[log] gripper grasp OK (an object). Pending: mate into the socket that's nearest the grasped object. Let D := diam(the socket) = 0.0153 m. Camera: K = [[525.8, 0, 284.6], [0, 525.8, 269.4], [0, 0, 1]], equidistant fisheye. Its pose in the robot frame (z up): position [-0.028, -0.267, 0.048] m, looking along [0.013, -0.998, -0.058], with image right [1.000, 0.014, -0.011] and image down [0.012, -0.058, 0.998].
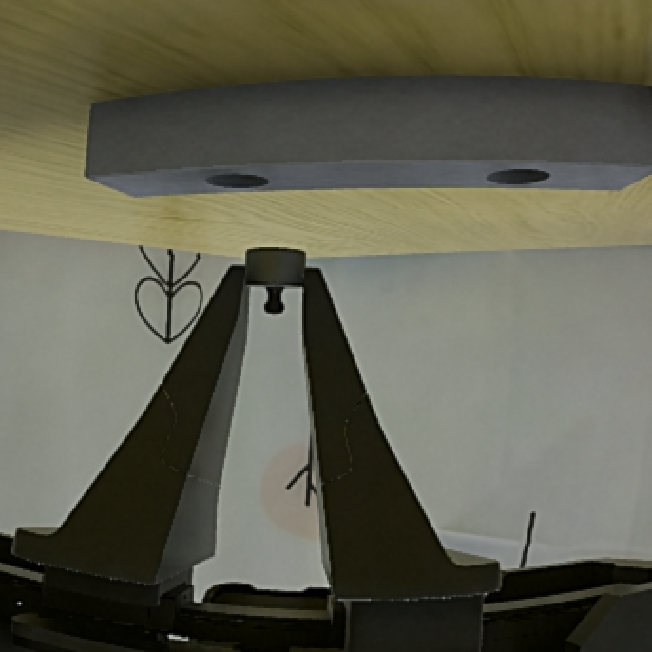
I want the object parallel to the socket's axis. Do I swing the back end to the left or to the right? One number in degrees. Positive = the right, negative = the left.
1.2
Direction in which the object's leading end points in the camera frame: [0.03, -1.00, 0.09]
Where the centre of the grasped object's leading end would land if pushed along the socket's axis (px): [276, 183]
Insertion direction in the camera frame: [0.01, -1.00, 0.06]

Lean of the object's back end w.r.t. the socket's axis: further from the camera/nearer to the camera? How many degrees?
Nearer, 1.6°
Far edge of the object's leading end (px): [274, 254]
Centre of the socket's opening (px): [237, 181]
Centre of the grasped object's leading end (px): [275, 250]

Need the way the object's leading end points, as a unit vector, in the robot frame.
[0.02, -0.03, -1.00]

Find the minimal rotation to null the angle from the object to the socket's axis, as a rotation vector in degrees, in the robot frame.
[2, 1, 0]
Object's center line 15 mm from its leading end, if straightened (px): [275, 313]

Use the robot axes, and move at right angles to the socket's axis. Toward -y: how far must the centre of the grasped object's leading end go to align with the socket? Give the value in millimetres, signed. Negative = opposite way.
-1.8
